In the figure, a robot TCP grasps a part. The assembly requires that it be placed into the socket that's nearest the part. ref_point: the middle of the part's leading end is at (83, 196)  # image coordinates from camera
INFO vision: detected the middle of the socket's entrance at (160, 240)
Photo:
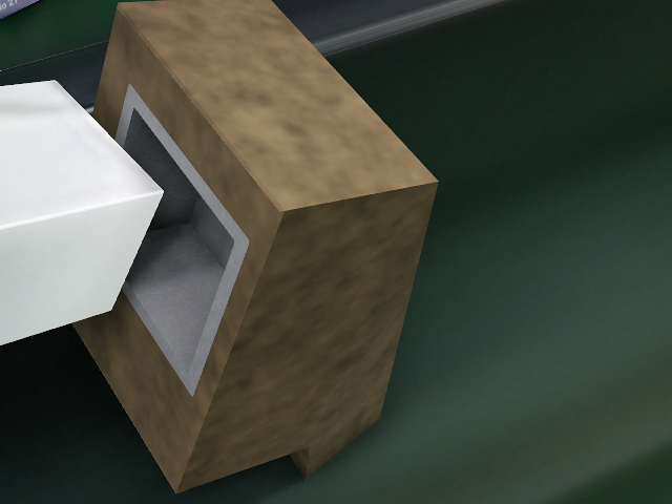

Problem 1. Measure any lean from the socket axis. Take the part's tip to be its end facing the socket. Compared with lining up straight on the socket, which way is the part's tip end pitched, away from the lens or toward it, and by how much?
Away from the lens, 13°
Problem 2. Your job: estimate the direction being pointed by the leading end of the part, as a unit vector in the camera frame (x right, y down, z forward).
[0.61, -0.20, 0.76]
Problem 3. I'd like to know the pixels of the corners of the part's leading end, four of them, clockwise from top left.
(54, 79), (164, 191), (110, 311), (11, 200)
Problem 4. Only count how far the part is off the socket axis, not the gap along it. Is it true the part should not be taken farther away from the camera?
Yes
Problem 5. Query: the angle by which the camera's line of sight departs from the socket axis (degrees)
61
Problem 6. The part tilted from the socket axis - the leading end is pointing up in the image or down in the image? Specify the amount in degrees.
3° up
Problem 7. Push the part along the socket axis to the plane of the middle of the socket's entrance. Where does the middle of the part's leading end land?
(109, 192)
